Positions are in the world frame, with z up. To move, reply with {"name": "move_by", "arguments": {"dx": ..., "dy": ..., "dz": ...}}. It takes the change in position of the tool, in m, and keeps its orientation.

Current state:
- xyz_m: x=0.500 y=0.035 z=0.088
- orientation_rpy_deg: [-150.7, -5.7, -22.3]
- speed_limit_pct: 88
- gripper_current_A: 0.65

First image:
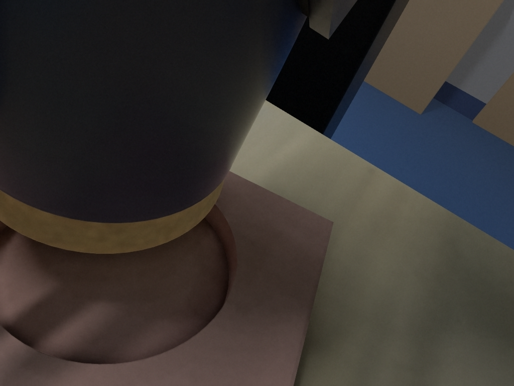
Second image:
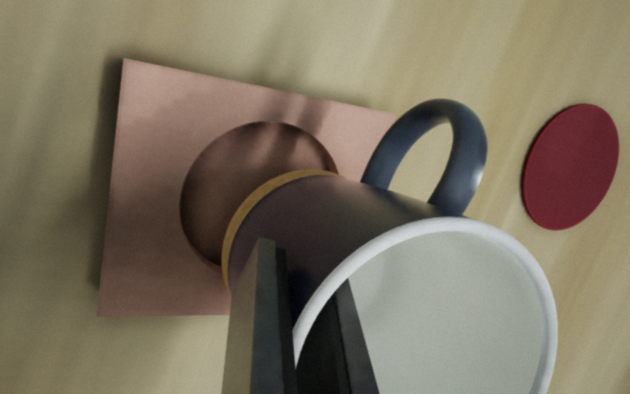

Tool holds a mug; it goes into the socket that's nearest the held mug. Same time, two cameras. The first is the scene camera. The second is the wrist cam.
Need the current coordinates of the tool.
x=0.500 y=0.035 z=0.088

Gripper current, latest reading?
0.65 A

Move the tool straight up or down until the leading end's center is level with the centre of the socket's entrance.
{"name": "move_by", "arguments": {"dx": 0.000, "dy": 0.000, "dz": -0.020}}

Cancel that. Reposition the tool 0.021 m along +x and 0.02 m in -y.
{"name": "move_by", "arguments": {"dx": 0.021, "dy": -0.020, "dz": 0.000}}
